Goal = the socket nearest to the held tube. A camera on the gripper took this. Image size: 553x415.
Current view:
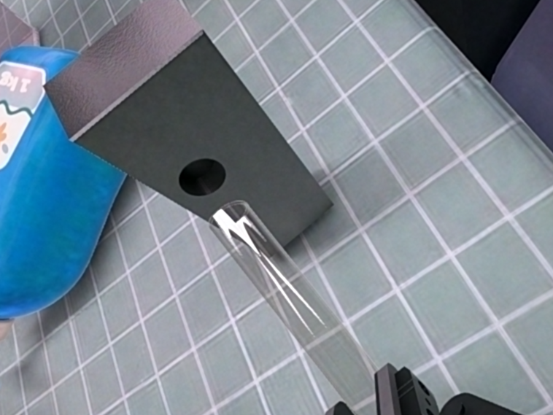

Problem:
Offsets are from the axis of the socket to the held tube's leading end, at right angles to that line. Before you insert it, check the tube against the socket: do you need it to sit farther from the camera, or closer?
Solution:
Closer
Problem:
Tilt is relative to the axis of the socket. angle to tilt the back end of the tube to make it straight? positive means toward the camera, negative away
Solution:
+14°
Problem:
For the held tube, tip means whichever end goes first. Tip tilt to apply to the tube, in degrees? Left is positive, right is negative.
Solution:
-4°
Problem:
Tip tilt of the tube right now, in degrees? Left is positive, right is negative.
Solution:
+4°
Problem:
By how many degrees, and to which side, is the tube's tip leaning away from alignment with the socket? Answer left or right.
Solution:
4 degrees, left
